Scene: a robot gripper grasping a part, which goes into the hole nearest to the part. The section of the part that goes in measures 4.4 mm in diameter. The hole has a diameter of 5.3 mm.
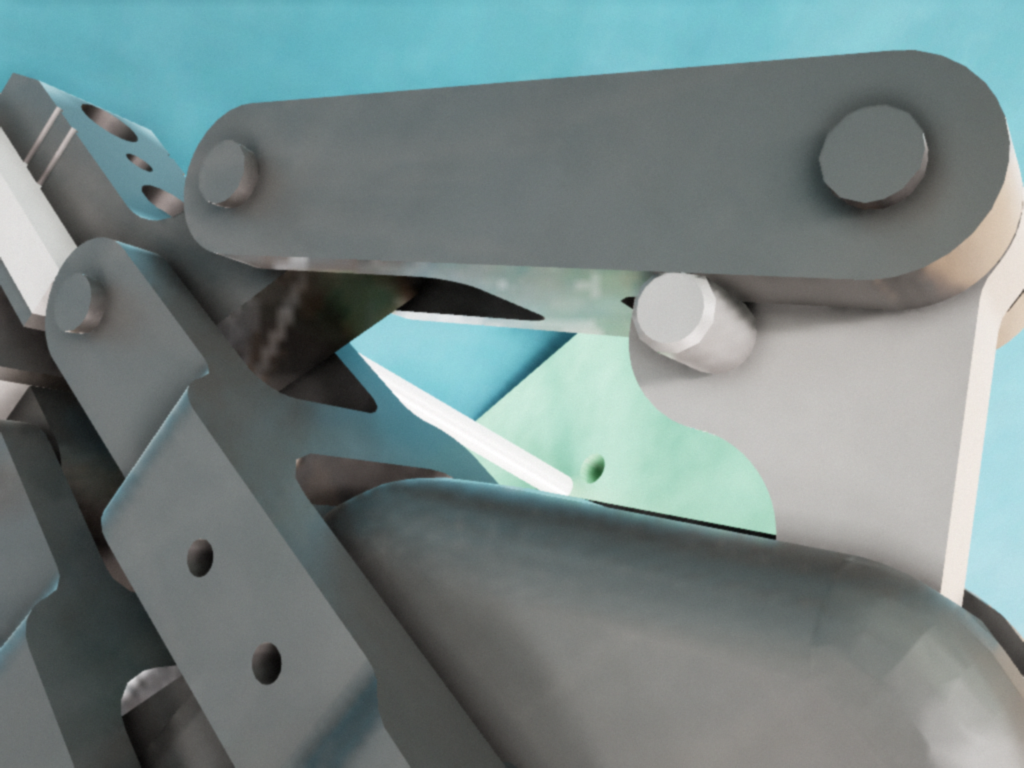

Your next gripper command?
Tilt the part's tail end 3 deg down in the image and 7 deg closer to the camera, pivoting on its leading end. Shift the part 5.2 mm up in the image and 3.1 mm closer to the camera. Then slide it straight in.
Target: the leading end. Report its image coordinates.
(565, 489)
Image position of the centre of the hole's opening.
(592, 468)
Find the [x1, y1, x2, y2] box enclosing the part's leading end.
[556, 478, 574, 501]
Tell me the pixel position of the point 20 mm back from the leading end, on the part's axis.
(475, 436)
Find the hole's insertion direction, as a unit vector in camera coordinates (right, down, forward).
[0.70, 0.40, 0.59]
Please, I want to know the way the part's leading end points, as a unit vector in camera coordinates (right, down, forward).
[0.74, 0.47, 0.48]
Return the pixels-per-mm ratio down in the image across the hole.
6.0
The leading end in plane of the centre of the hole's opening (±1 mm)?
yes
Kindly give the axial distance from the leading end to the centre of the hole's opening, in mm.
0.3
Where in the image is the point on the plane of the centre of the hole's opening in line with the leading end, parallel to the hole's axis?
(566, 490)
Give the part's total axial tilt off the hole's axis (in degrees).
8
